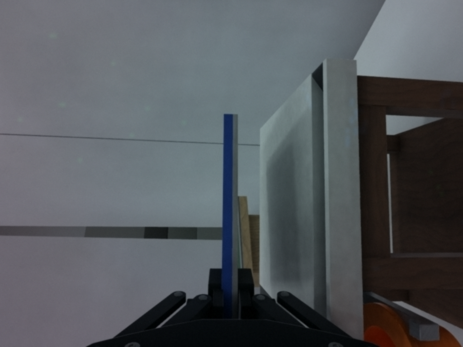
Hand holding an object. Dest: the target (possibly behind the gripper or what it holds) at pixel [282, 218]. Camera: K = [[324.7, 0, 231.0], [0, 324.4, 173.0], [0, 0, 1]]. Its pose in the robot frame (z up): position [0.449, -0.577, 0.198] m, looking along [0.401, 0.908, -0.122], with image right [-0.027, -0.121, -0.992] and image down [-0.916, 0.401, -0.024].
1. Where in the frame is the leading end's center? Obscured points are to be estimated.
(234, 228)
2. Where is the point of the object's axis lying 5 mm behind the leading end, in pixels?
(225, 228)
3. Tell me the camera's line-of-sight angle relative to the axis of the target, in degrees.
74.1°
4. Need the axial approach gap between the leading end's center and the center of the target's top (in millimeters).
31 mm
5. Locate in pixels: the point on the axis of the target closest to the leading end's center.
(232, 217)
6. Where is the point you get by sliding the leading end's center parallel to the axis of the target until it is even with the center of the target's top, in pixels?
(285, 228)
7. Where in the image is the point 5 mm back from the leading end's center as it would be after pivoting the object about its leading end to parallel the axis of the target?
(225, 228)
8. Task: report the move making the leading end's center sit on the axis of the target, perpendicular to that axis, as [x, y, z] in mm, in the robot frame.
[7.6, 3.8, 0.0]
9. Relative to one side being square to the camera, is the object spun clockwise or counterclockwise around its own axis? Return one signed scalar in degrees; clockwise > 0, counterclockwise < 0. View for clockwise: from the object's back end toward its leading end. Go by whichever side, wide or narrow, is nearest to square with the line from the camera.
-5.7
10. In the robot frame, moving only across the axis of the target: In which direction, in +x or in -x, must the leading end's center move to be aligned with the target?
+x
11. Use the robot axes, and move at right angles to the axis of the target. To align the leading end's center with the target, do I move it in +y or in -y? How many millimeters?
+y, 4 mm
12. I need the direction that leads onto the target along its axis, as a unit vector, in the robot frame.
[0.00, 0.00, -1.00]
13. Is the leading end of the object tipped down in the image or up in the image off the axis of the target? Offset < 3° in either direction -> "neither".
neither
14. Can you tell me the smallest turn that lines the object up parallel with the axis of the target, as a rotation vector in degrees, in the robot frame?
[5, -2, 0]
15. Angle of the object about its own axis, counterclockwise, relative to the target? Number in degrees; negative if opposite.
9.8
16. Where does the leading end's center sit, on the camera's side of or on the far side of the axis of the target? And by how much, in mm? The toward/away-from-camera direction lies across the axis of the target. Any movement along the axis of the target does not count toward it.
Hard to tell from this view: probably between 12 mm to the camera's side and 2 mm to the camera's side. A closer look or another angle would help.
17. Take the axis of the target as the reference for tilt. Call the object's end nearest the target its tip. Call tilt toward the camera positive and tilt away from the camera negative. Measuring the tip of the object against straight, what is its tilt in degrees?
+5.6°
